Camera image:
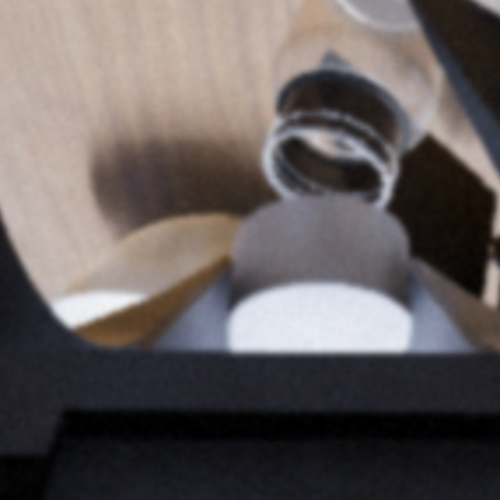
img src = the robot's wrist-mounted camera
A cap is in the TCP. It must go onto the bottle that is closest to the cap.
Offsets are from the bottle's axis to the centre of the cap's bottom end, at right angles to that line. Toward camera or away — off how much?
7.7 mm toward the camera.
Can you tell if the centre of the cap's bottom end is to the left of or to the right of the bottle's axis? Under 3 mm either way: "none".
right
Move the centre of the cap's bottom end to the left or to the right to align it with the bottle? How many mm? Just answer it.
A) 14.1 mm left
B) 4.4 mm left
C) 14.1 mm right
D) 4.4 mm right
B
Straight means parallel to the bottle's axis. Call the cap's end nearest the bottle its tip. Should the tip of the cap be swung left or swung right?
It should be swung right.
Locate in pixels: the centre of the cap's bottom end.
(325, 245)
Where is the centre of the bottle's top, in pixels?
(325, 177)
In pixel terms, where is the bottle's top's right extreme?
(390, 200)
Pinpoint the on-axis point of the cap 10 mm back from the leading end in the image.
(324, 293)
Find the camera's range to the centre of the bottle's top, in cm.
18.7 cm
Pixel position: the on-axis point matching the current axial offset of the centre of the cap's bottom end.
(300, 256)
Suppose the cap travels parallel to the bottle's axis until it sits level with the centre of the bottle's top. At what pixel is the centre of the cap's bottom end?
(347, 165)
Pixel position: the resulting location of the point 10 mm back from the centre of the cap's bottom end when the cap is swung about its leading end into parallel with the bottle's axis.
(311, 291)
